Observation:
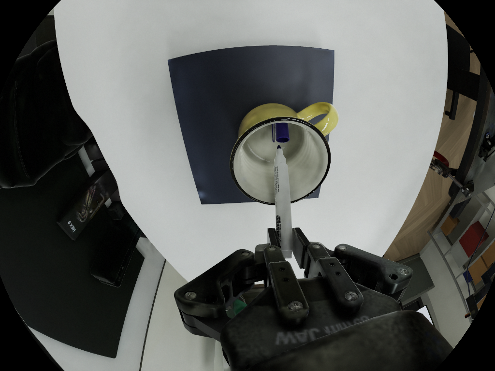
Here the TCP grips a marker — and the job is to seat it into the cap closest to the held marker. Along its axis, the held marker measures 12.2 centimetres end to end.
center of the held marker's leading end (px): [278, 145]
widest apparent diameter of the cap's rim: 12 px
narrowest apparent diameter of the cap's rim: 5 px
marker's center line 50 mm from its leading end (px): [281, 184]
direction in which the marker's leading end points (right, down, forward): [0.03, -0.90, 0.44]
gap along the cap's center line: 4.9 mm
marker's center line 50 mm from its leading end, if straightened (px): [280, 188]
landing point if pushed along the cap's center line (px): [278, 141]
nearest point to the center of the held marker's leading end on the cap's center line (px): [283, 143]
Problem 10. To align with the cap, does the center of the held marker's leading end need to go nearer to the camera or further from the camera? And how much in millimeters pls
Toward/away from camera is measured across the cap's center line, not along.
Hard to tell from this view: somewhere between 11.0 mm nearer and 0.0 mm. A closer look or another angle would help.
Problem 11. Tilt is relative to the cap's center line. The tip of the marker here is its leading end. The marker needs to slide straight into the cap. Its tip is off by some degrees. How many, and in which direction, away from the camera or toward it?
15 degrees, away from the camera.
